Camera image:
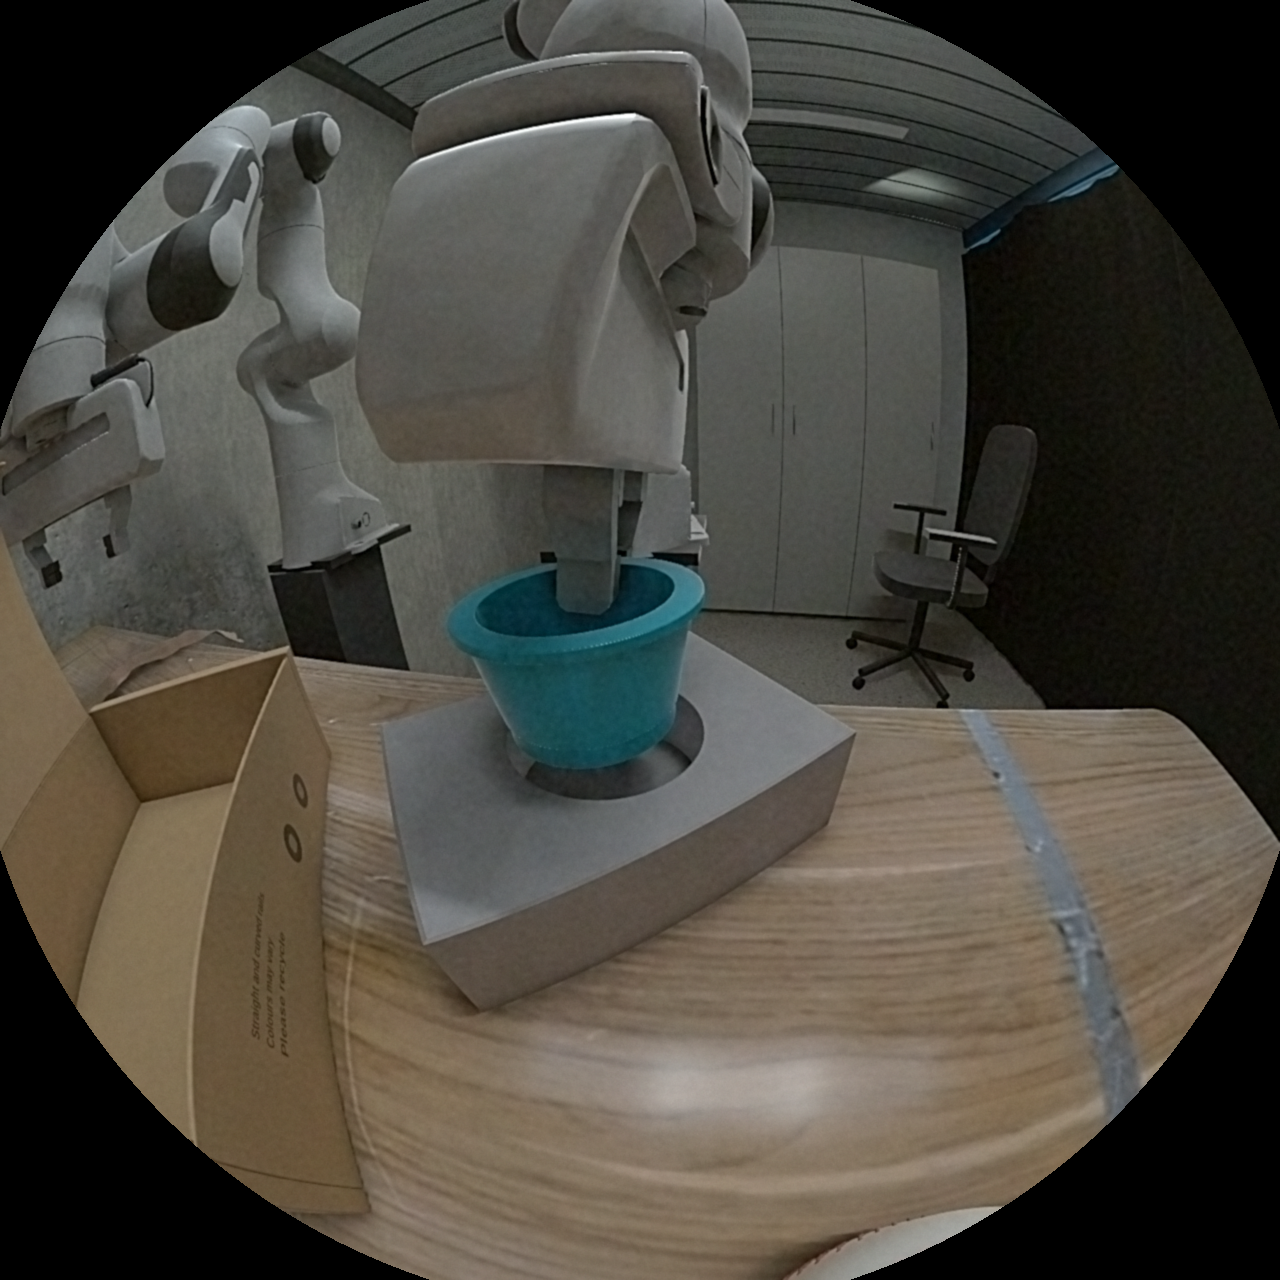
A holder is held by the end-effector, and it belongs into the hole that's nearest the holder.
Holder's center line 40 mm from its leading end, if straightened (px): (582, 601)
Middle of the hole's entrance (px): (604, 729)

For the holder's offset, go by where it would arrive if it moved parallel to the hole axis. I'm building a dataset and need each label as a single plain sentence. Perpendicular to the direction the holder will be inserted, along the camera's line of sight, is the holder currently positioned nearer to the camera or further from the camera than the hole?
It is positioned further from the camera.
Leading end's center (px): (592, 714)
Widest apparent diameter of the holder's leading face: 165 px
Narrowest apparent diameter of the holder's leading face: 93 px
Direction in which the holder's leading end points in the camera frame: [0.09, 0.90, 0.43]

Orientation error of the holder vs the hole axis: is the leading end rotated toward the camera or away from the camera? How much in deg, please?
Toward, 1°
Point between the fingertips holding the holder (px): (597, 601)
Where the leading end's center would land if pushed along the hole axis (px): (593, 722)
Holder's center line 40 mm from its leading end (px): (574, 601)
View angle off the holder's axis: 56°

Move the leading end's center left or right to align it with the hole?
Right
